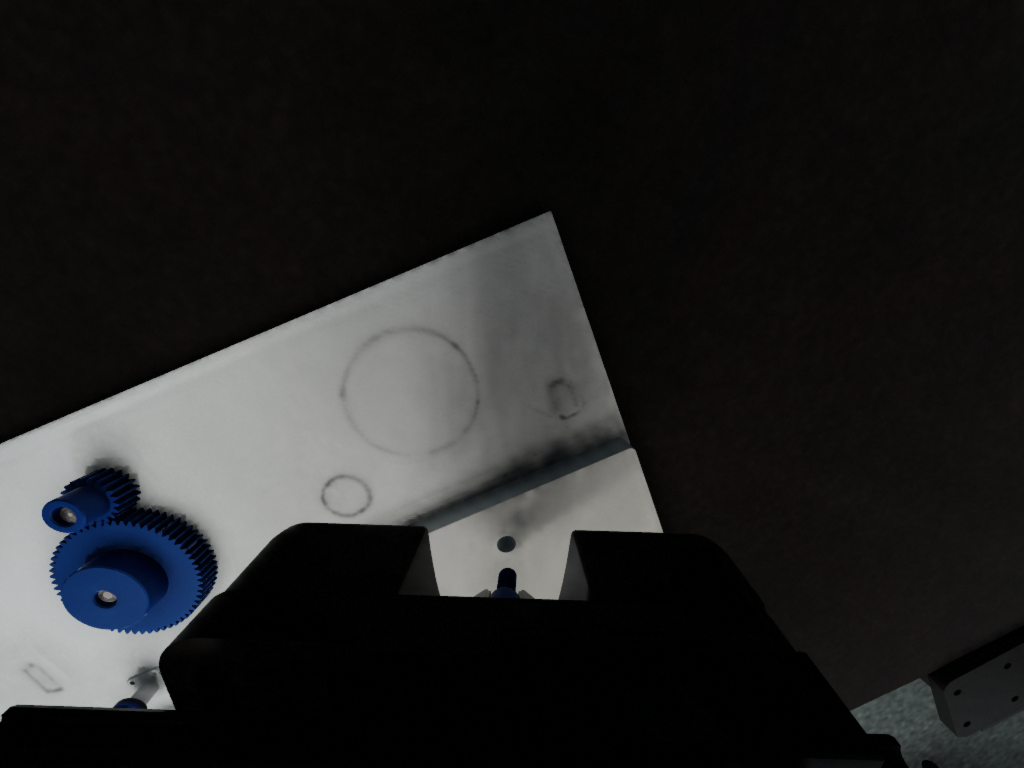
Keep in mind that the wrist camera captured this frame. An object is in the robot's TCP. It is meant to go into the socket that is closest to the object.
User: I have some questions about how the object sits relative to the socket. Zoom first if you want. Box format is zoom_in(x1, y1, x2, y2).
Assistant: zoom_in(430, 510, 550, 630)
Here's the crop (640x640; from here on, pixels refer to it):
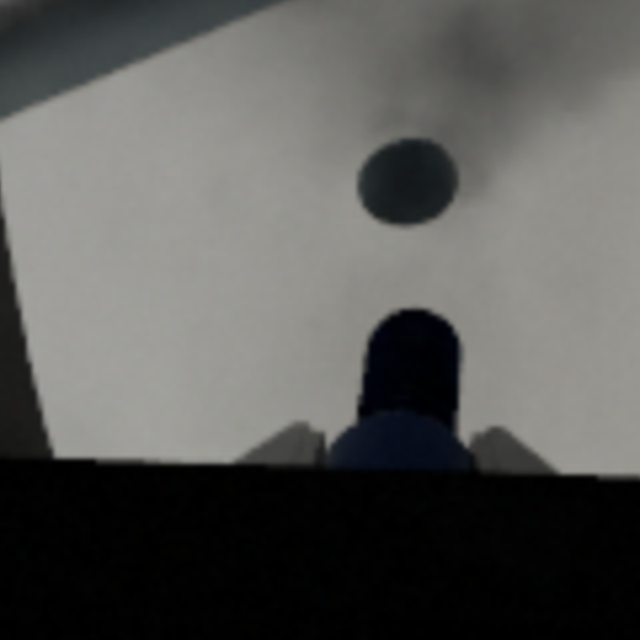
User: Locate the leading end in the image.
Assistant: (414, 350)
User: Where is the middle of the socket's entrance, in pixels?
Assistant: (408, 183)
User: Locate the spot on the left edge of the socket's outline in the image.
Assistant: (358, 191)
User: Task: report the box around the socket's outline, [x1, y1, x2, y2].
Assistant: [359, 140, 458, 226]
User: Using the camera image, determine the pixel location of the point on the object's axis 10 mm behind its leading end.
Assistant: (406, 427)
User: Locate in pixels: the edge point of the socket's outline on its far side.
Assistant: (413, 225)
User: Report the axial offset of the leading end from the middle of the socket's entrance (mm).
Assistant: 15.2 mm
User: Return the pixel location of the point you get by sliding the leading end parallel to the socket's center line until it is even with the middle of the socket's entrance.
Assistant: (399, 224)
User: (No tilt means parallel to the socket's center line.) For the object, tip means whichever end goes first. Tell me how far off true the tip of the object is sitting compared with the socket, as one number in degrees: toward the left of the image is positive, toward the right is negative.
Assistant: -8°
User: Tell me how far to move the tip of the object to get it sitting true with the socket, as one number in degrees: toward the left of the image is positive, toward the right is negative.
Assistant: 8°
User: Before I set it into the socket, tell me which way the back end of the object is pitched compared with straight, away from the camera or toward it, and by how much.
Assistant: Toward the camera by 11°
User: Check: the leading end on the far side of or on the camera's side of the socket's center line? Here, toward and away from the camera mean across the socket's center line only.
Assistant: Far side
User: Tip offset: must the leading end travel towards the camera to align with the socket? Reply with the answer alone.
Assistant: Yes
